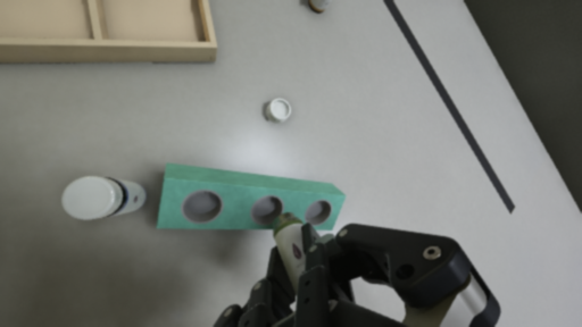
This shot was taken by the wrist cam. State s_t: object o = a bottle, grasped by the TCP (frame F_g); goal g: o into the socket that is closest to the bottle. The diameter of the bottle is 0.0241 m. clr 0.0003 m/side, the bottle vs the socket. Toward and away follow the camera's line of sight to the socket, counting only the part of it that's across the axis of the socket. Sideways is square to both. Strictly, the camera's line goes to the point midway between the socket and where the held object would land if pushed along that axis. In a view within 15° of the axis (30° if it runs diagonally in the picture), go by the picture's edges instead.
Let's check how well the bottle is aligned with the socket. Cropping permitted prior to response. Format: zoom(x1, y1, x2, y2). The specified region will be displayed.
zoom(210, 180, 330, 300)
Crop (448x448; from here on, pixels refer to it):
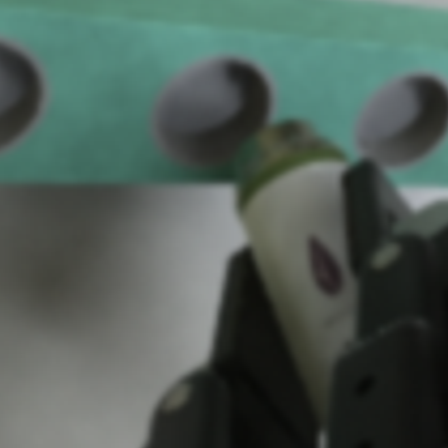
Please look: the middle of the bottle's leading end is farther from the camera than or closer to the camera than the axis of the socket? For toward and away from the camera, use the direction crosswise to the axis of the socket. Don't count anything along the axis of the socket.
Farther
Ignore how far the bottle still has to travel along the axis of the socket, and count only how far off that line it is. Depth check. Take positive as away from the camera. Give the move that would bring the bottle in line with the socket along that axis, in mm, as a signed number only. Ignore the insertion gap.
-6
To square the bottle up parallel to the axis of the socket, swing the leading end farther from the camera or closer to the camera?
Farther
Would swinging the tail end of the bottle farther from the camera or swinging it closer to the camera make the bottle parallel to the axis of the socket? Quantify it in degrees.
18° closer
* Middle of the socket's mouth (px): [215, 112]
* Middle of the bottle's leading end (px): [276, 148]
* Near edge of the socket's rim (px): [191, 70]
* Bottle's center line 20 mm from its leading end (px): [314, 234]
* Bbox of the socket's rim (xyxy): [157, 60, 270, 161]
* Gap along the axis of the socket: 12 mm
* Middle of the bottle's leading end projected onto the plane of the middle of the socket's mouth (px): [256, 115]
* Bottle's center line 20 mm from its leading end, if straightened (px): [314, 212]
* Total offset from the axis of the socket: 10 mm
